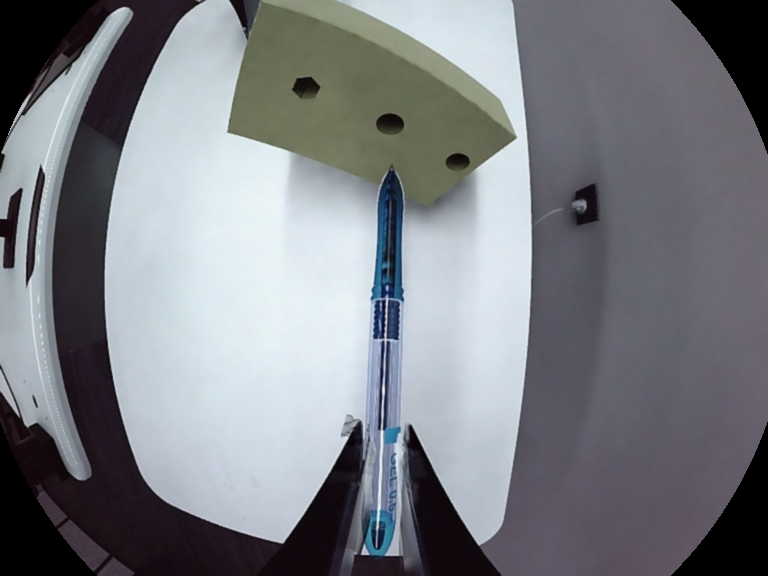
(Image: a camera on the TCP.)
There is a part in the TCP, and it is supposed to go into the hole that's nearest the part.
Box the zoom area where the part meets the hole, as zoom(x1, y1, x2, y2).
zoom(310, 100, 460, 250)
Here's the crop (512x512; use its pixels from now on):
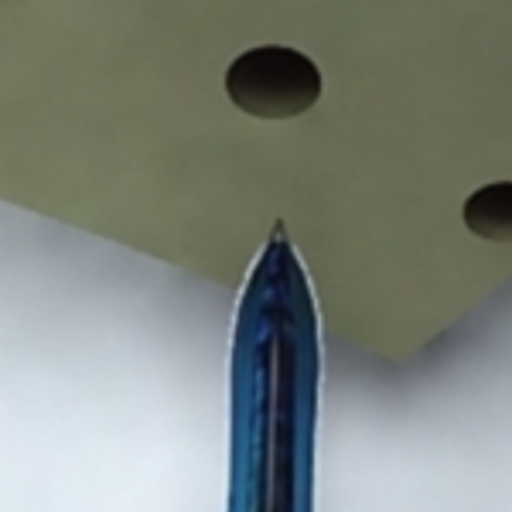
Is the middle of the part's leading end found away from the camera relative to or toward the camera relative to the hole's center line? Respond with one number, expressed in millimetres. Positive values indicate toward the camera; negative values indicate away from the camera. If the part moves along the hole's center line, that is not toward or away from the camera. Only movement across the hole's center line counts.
0
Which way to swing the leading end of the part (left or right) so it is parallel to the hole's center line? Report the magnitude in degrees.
right, 0.5°
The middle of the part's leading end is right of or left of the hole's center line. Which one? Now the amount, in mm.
right, 2 mm
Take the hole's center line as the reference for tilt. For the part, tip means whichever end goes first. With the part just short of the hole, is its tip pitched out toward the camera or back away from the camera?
Out toward the camera
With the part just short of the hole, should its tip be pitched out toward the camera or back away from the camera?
Back away from the camera
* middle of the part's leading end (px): [279, 218]
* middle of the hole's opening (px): [273, 83]
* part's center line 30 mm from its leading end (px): [272, 437]
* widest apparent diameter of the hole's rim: 96 px
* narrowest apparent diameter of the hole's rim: 74 px
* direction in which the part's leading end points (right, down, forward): [0.04, -0.95, 0.31]
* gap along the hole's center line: 27 mm
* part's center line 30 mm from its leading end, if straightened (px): [270, 428]
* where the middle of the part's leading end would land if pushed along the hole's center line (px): [285, 85]
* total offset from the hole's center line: 2 mm
